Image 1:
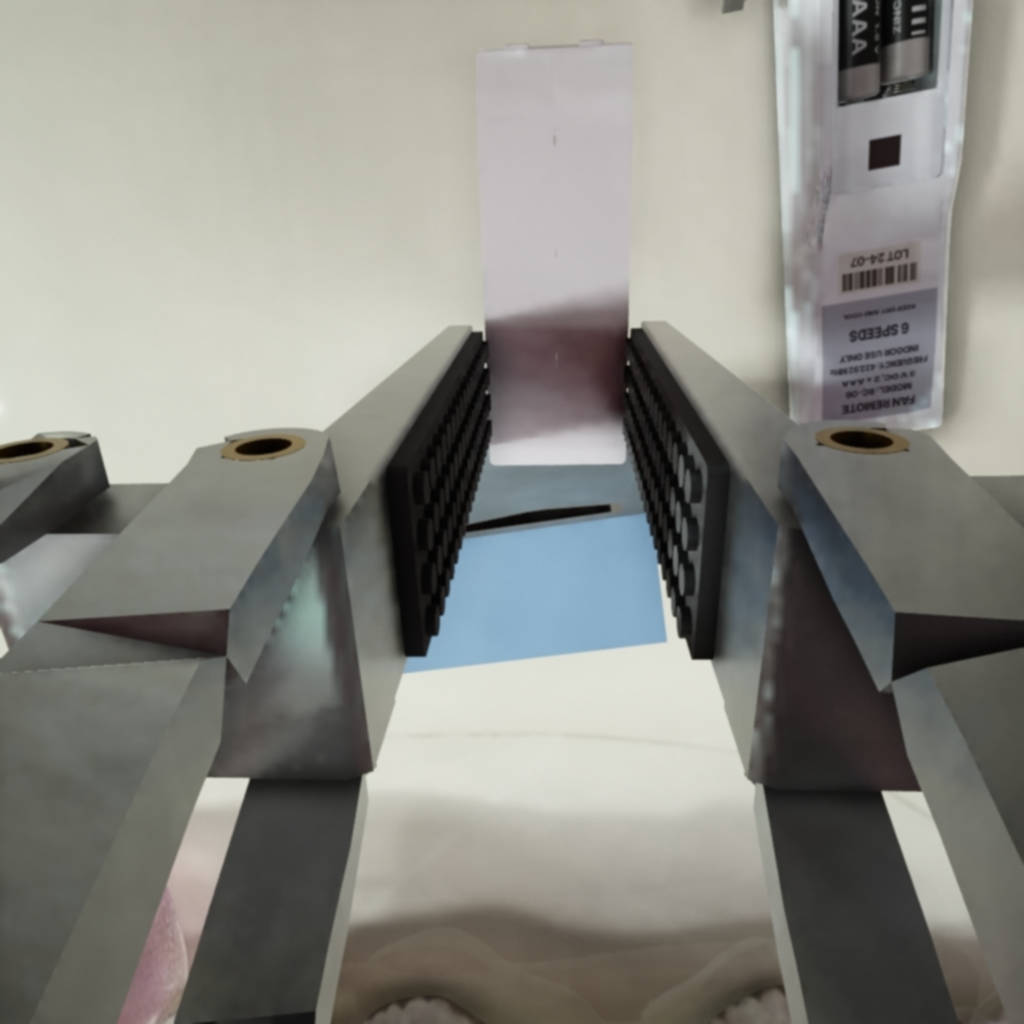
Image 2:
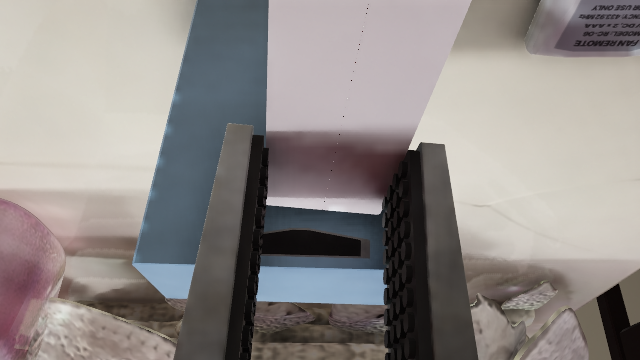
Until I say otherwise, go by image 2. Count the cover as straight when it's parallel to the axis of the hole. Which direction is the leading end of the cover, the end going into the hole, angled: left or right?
left

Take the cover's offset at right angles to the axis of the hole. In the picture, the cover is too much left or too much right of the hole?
Too much right

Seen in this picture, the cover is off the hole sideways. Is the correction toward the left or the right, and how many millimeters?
Toward the left, 6.2 mm

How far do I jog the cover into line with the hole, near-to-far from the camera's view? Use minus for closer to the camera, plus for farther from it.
-4.3 mm

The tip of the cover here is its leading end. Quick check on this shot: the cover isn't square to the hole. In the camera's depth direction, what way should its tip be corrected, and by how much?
Away from the camera, 3°

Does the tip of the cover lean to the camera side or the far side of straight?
It leans to the camera side, by 3°.

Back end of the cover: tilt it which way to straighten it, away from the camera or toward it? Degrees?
Toward the camera, 3°
